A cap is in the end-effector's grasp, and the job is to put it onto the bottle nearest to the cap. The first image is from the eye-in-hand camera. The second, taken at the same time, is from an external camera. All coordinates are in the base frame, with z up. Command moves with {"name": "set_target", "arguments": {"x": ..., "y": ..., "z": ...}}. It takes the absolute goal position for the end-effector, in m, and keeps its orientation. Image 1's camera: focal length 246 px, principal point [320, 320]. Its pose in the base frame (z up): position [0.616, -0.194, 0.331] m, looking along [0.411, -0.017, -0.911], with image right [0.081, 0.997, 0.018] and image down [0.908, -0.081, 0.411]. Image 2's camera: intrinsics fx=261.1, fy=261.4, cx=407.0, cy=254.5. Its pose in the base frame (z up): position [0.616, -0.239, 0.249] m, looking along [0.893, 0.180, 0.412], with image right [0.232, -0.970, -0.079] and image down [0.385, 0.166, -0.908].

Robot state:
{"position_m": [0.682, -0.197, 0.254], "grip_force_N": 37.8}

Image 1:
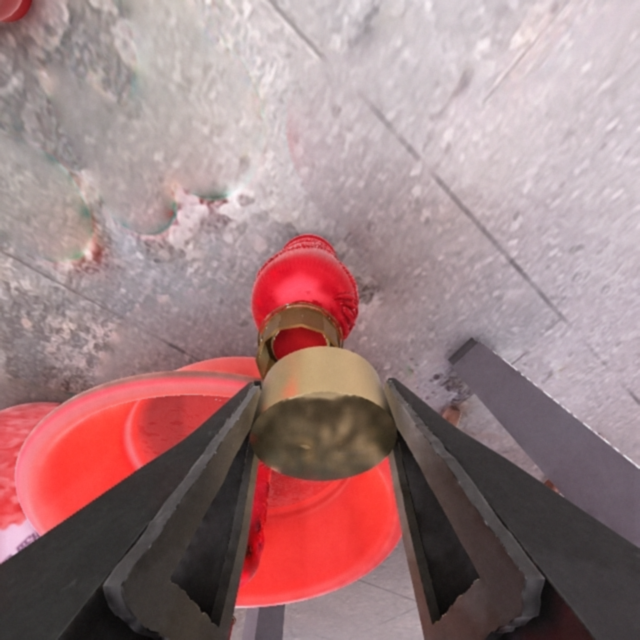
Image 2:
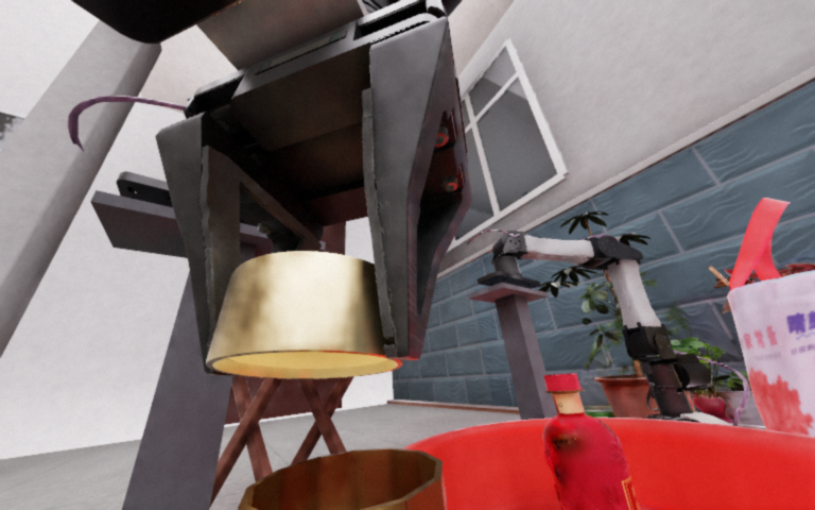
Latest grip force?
37.8 N

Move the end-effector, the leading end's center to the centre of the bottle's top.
{"name": "set_target", "arguments": {"x": 0.682, "y": -0.208, "z": 0.232}}

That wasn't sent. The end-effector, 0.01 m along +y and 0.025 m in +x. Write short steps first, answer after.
Now at [0.682, -0.197, 0.254]
Move by [0.025, 0.010, 0.000]
x: 0.682 + 0.025 = 0.707
y: -0.197 + 0.010 = -0.187
z: 0.254 + 0.000 = 0.254
Final answer: {"name": "set_target", "arguments": {"x": 0.707, "y": -0.187, "z": 0.254}}
